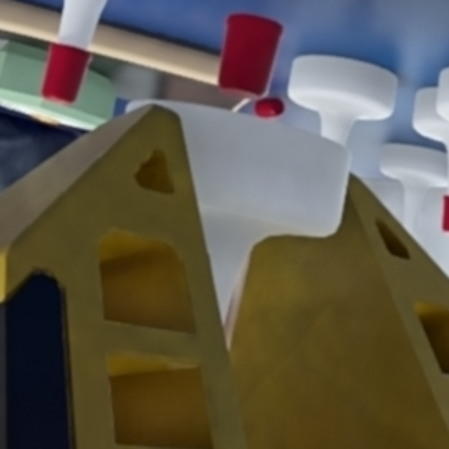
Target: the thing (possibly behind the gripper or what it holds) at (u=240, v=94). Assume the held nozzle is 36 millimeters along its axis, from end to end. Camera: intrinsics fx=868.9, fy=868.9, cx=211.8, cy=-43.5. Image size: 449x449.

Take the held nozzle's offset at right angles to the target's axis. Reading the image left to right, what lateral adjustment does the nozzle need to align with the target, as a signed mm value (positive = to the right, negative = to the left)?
-0.6 mm

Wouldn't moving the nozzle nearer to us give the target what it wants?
Yes

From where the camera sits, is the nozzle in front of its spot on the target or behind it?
behind
